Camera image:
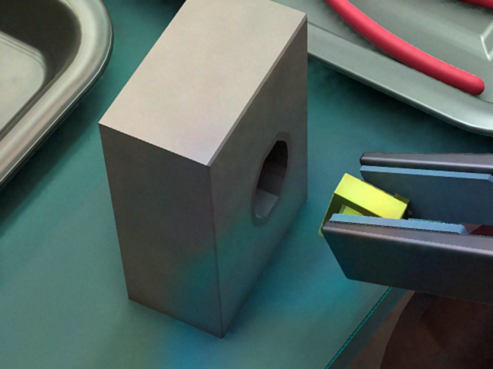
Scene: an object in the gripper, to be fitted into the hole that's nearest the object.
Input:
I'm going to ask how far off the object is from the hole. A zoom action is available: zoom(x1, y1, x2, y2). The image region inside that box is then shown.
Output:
zoom(190, 100, 350, 260)
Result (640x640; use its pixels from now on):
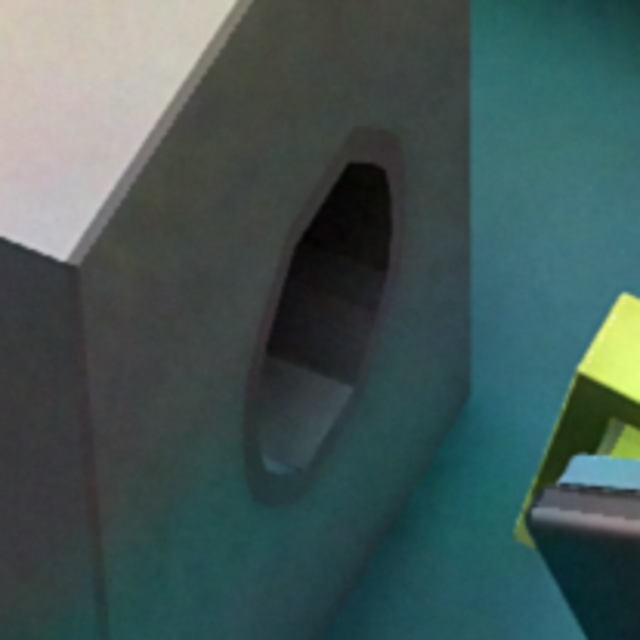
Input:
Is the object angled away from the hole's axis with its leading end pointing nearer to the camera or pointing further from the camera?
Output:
nearer
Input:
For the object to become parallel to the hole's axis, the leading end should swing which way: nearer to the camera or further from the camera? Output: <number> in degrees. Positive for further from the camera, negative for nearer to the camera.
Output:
10
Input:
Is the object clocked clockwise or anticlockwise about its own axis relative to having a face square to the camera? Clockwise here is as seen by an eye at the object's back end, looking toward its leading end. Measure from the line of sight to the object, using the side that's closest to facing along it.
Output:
clockwise
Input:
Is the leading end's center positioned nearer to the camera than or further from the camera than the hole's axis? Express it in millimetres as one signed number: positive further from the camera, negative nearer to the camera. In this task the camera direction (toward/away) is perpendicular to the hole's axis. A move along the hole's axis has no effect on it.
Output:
-7.6
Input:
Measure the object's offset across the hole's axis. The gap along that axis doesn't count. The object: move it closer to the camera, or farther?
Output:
Farther
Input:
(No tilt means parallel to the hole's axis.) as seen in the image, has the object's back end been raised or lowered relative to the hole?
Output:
it's been lowered.
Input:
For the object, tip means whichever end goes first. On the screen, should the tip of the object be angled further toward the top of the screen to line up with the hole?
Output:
No
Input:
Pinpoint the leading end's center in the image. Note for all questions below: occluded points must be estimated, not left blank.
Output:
[565, 416]
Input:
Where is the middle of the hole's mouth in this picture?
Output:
[325, 319]
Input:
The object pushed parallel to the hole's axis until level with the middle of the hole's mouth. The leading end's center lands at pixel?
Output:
[297, 311]
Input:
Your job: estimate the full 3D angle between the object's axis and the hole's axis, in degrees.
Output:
12
